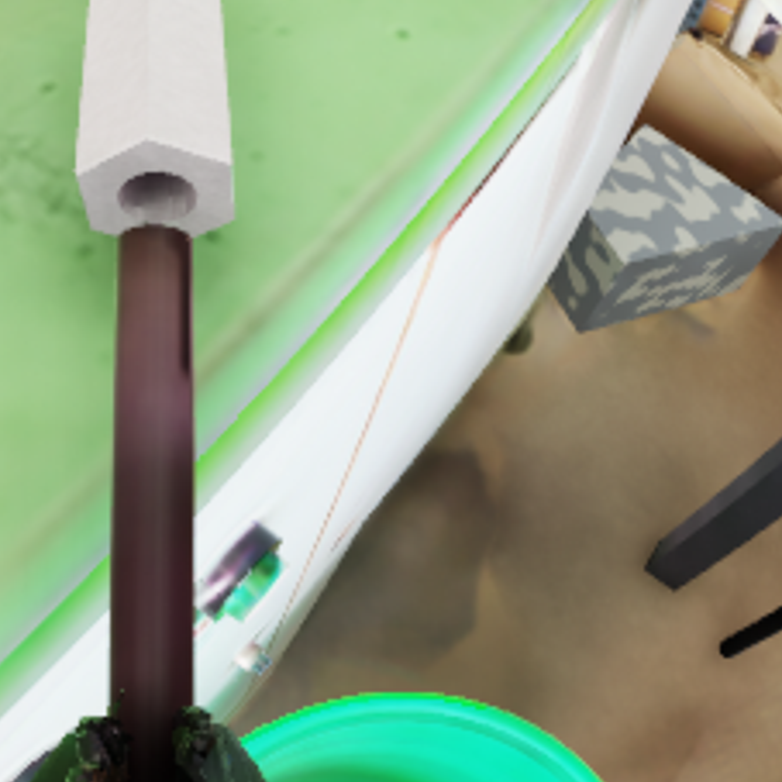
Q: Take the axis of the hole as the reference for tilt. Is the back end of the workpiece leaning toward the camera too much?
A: No

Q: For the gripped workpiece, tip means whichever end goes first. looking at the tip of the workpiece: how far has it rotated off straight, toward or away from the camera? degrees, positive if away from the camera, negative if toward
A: -11.7°

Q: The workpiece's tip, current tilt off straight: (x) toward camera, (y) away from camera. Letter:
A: x

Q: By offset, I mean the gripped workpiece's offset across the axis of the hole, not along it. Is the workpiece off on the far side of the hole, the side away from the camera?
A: No

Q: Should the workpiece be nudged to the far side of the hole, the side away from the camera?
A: Yes
